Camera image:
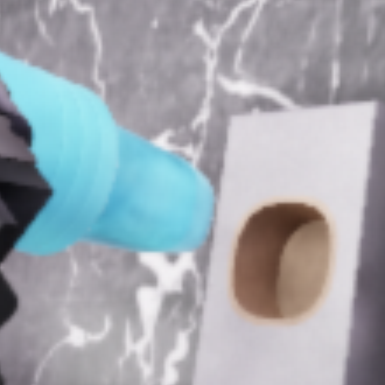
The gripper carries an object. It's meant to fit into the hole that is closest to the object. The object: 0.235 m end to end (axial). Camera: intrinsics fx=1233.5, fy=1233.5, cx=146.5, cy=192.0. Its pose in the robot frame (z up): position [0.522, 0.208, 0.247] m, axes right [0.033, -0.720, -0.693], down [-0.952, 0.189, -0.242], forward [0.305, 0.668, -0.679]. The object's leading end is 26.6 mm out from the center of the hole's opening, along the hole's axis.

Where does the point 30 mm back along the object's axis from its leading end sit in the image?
[82, 178]
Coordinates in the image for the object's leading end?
[188, 215]
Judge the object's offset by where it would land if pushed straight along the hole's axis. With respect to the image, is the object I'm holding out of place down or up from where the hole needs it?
up
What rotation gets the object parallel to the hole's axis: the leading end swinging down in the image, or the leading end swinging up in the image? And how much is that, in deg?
0 deg
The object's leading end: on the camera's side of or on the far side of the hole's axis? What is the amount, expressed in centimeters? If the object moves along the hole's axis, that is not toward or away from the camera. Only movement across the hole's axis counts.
far side, 0.42 cm
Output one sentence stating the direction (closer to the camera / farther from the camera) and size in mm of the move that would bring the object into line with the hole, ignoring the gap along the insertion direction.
Move it 4.2 mm closer to the camera.
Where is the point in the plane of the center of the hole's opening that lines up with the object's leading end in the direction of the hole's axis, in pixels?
[270, 243]
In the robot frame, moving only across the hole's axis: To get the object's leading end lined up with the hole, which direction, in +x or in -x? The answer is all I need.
-x
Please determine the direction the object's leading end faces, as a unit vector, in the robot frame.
[0.01, 0.01, -1.00]
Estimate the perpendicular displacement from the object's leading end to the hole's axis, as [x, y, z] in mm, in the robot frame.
[-4.3, -2.7, 0.0]
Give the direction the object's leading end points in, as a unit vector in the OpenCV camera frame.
[0.69, 0.24, 0.69]
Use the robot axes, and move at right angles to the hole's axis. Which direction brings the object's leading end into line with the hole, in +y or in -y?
-y
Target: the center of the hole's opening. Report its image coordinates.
[280, 260]
